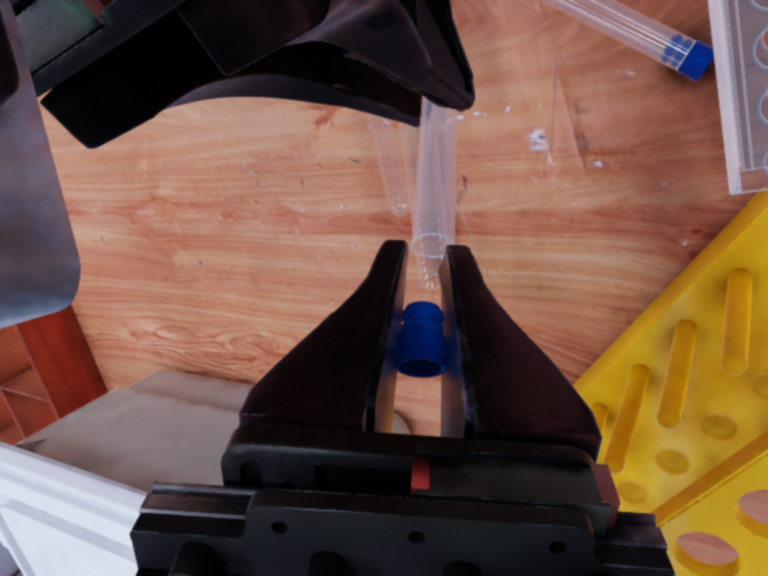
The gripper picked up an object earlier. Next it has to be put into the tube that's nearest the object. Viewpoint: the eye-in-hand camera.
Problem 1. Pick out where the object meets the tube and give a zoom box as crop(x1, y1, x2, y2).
crop(310, 220, 540, 450)
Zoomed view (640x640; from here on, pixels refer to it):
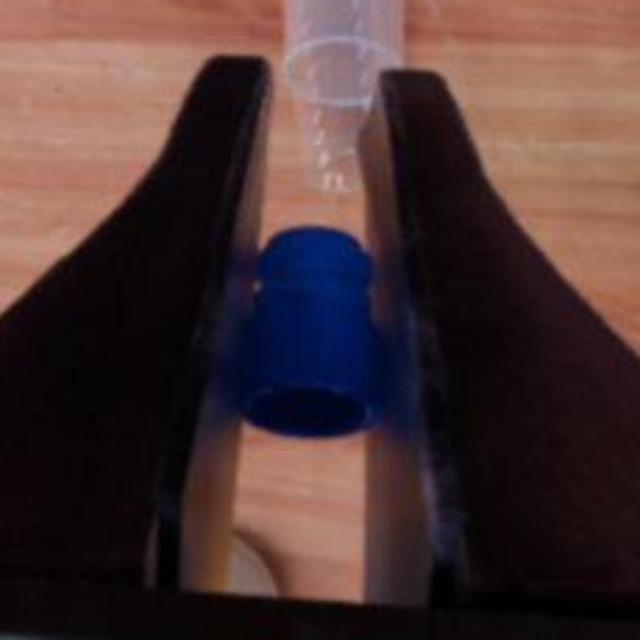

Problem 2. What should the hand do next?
Move the object 2.0 mm to the right. Then push it straight in.

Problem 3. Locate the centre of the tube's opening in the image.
(342, 73)

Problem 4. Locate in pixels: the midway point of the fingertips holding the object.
(317, 190)

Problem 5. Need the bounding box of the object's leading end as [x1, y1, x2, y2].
[257, 221, 372, 275]

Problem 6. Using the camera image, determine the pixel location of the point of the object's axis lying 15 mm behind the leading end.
(308, 395)

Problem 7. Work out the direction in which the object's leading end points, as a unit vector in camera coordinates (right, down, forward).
[0.07, -0.87, 0.49]

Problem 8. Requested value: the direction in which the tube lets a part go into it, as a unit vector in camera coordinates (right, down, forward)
[0.07, -0.87, 0.48]

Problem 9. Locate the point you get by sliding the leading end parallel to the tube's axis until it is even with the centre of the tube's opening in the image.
(323, 71)

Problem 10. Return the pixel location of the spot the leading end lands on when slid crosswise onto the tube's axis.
(335, 250)

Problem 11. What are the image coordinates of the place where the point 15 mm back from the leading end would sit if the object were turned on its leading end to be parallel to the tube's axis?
(307, 396)
